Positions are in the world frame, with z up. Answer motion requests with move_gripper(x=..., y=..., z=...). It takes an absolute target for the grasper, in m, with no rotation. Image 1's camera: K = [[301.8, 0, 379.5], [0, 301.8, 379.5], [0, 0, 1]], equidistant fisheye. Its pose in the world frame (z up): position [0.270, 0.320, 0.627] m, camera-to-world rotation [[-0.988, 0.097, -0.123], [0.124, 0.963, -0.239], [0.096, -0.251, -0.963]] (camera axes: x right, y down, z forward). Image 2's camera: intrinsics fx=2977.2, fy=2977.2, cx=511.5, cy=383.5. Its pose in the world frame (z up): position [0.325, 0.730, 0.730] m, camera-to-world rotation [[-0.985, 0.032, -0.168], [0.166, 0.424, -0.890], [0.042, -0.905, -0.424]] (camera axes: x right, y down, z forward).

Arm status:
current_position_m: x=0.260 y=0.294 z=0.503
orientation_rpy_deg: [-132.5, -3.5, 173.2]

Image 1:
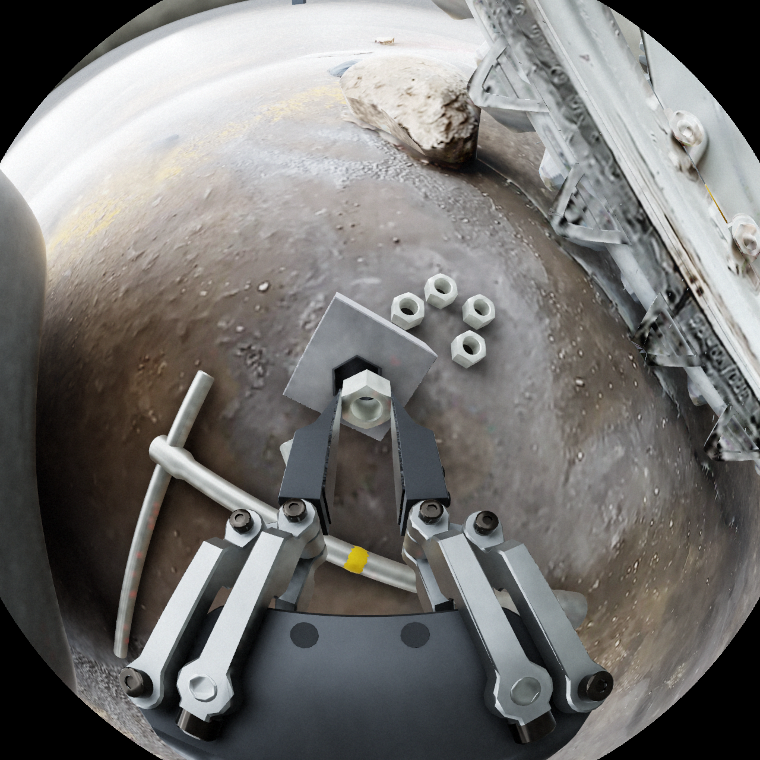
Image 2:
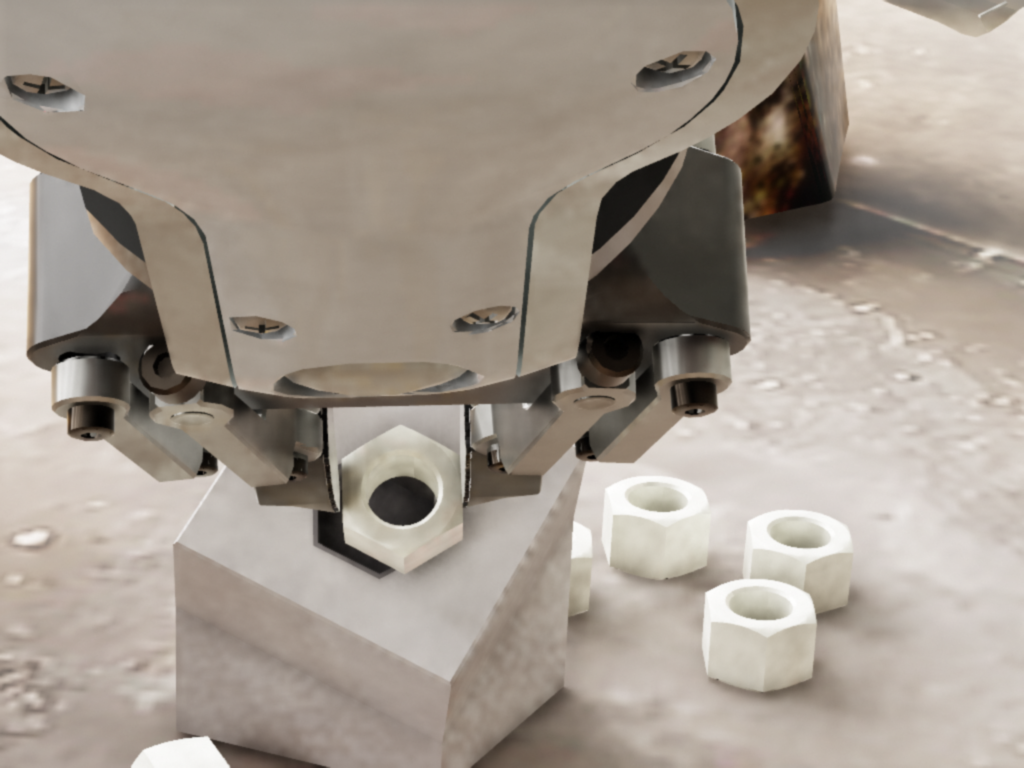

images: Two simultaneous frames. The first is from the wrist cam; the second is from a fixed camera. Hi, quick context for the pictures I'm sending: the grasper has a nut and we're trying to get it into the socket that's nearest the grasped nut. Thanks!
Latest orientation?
[-132.5, -3.5, 173.2]
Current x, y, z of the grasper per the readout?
x=0.260 y=0.294 z=0.503
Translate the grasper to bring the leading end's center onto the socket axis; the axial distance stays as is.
move_gripper(x=0.264, y=0.292, z=0.504)
